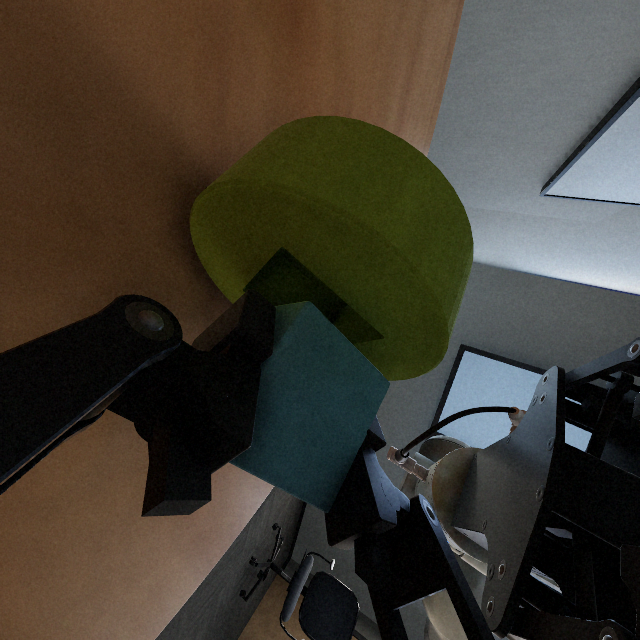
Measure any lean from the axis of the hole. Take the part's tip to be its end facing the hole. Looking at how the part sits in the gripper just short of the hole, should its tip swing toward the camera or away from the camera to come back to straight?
Its tip should swing 4° away from the camera.

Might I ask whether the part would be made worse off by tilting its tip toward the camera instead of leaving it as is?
Yes

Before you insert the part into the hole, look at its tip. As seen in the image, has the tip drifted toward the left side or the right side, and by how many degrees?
The right side, 3 degrees

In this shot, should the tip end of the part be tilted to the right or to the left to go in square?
It should be tilted to the left.

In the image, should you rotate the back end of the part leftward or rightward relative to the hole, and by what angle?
Rightward, 3°

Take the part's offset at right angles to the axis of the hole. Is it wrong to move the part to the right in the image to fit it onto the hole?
Yes

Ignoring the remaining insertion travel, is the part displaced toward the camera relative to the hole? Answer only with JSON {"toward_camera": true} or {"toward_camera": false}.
{"toward_camera": false}
